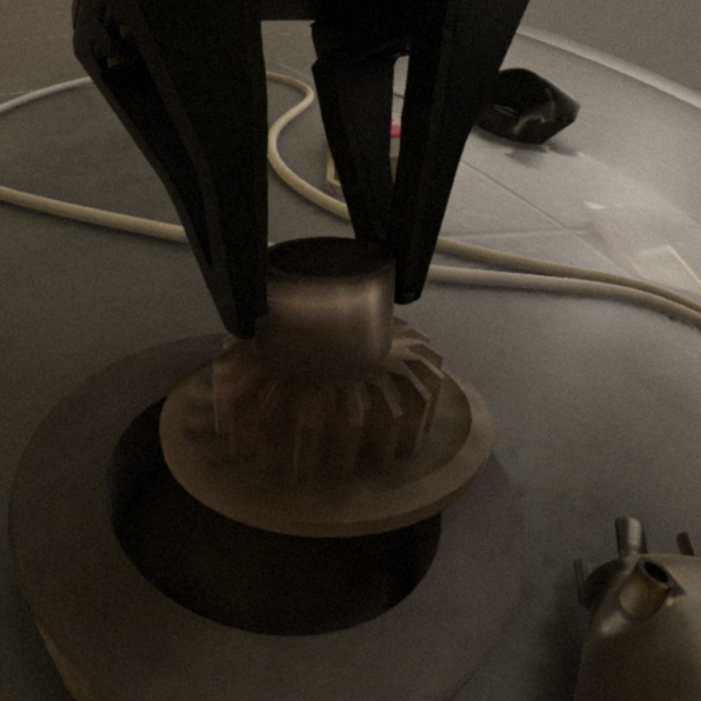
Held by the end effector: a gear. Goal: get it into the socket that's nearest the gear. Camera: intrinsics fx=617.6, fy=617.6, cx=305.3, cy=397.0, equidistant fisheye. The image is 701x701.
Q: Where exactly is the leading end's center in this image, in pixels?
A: [323, 428]
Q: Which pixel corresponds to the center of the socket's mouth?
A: [275, 484]
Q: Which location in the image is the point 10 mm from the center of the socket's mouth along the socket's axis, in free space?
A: [279, 456]
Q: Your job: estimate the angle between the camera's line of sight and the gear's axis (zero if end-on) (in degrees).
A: 55
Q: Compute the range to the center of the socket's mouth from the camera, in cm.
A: 15.2 cm
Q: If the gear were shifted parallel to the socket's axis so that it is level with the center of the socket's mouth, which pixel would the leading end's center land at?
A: [318, 456]
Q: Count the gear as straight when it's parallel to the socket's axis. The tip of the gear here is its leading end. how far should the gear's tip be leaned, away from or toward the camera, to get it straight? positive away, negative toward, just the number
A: +7°
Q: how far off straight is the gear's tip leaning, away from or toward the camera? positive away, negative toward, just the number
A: -7°
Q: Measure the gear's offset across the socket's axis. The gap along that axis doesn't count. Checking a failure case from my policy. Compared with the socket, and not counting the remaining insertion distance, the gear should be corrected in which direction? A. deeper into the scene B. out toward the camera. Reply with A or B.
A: B
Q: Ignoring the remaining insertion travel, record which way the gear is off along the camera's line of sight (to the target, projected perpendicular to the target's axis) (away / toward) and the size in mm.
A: Away, 12 mm
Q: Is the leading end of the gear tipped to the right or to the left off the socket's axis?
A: Right
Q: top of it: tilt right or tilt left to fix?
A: right
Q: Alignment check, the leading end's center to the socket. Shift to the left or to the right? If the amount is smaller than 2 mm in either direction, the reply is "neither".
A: Left
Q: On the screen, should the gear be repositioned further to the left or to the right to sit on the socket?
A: It should be repositioned further to the left.
